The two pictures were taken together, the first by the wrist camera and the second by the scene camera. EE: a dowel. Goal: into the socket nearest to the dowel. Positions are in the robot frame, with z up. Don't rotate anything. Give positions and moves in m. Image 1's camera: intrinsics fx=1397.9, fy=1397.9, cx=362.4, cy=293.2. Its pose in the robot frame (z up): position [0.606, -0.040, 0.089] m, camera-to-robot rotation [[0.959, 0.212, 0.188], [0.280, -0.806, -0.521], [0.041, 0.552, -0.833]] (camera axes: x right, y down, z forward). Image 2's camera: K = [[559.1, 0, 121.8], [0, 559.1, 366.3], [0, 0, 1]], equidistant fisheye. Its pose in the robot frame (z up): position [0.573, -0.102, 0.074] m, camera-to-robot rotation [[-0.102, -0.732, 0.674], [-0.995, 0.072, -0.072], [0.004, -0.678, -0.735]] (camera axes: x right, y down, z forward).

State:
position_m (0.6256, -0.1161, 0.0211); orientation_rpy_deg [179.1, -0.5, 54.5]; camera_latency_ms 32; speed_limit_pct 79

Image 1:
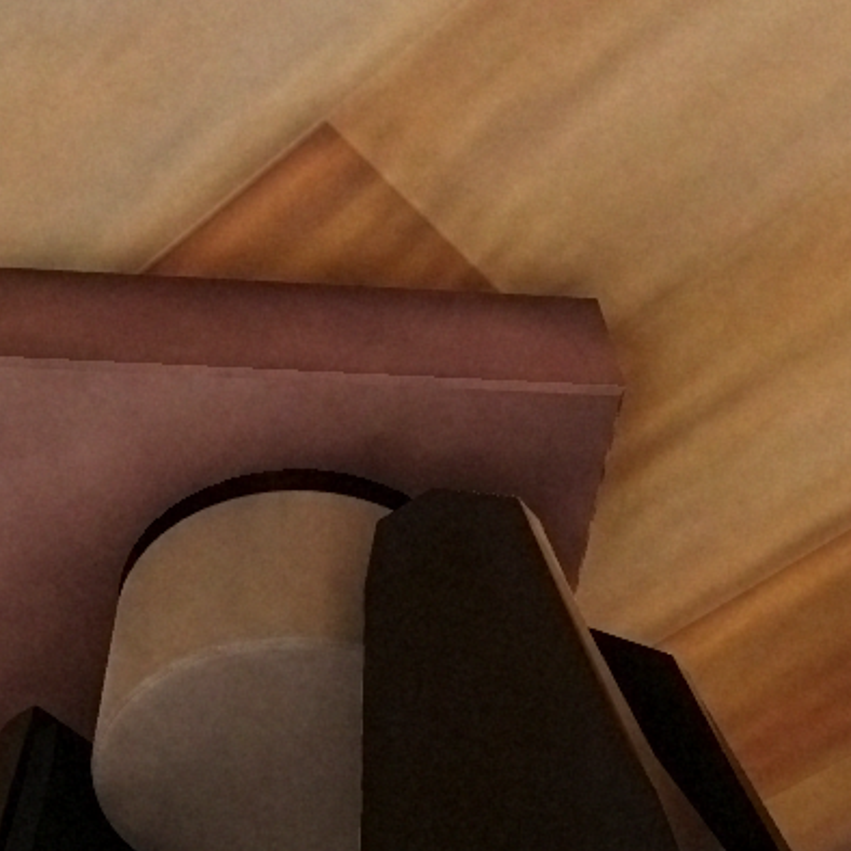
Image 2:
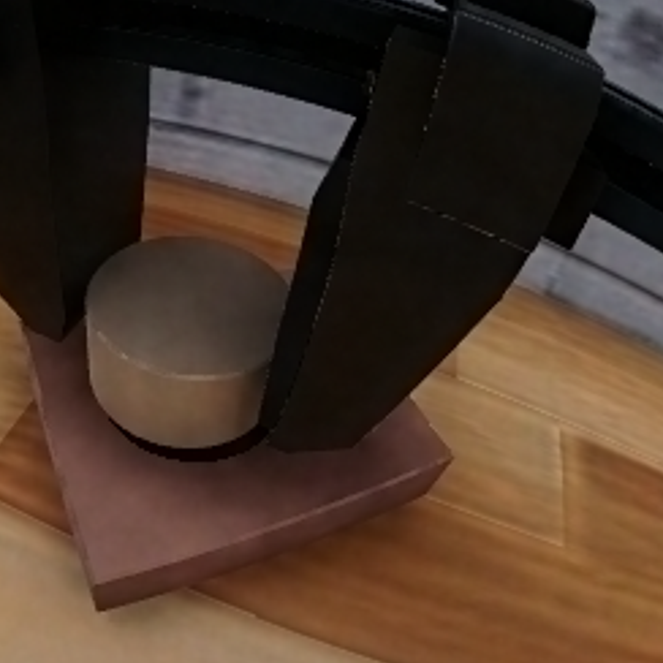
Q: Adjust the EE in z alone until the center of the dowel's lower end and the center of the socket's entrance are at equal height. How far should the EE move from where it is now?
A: (0.0000, 0.0000, -0.0034)
